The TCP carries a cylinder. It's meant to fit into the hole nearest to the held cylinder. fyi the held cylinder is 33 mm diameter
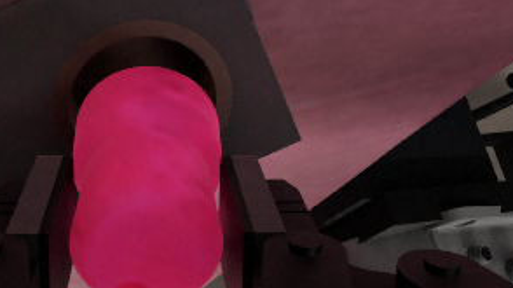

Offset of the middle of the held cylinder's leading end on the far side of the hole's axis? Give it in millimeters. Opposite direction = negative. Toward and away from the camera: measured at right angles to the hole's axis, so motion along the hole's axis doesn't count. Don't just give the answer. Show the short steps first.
Leading end at [147, 126], hole at [143, 103]
Gap along the axis ≈ 7.8 mm
Pushed straight in, it lands at [144, 110]
Its miss has a component of 6.5 px away from the camera
Scale that way ≈ 3.62 px/mm
Offset = 6.5 / 3.62 = 1.8 mm
Final answer: 1.8

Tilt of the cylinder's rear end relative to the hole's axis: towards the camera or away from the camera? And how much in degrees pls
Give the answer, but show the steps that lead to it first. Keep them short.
Leading end at [147, 126]
30 mm back along its center line: [146, 201]
If it were straight, that would be at [164, 201]
The difference has a component of 3.2 px towards the camera
At about 4.12 px/mm, that's 3.2 / 4.12 = 0.8 mm
Its rear end leans asin(0.8 / 30) = 2° that way, so its leading end points away from the camera
Final answer: 2° towards

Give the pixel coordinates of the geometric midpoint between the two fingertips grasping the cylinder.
[147, 214]

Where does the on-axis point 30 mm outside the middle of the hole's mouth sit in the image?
[158, 172]

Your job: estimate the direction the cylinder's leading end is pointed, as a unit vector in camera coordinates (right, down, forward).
[-0.03, -0.42, 0.91]
